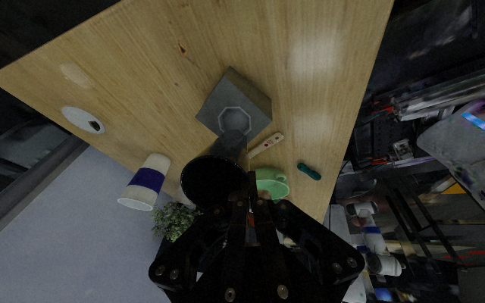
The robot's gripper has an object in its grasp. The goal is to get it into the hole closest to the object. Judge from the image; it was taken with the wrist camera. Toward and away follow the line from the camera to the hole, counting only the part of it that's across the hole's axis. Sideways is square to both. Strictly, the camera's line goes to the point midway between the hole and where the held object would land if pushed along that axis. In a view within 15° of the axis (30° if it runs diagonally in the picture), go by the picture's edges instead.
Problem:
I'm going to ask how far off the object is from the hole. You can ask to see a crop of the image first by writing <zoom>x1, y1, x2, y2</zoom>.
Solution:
<zoom>170, 80, 330, 240</zoom>
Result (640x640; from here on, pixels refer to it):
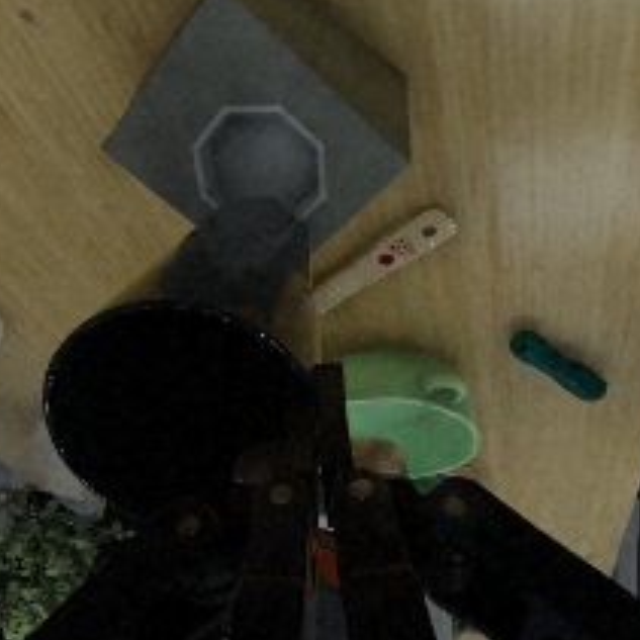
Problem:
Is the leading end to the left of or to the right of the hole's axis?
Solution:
Right
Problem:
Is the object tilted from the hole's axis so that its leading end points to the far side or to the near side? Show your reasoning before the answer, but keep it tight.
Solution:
If it were straight, the object would be seen about 33° from end-on
It's seen about 24° from end-on
Its rear end leans 33 - 24 = 9° to the near side, so its leading end points to the far side
Answer: Far side
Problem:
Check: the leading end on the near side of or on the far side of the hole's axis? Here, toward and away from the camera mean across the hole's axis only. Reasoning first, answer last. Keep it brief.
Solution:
Leading end at (256, 248), hole at (259, 172)
Gap along the axis ≈ 9.2 mm
Pushed straight in, it lands at (260, 238)
Its miss has a component of 59.6 px to the far side
Scale that way ≈ 1.91 px/mm
Offset = 59.6 / 1.91 = 31.2 mm
Answer: Far side
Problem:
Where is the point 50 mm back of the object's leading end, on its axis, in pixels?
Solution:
(235, 296)
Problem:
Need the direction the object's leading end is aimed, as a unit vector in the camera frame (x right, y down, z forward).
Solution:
[0.11, -0.43, 0.90]
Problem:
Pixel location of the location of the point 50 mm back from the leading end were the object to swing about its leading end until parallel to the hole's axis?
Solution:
(229, 311)
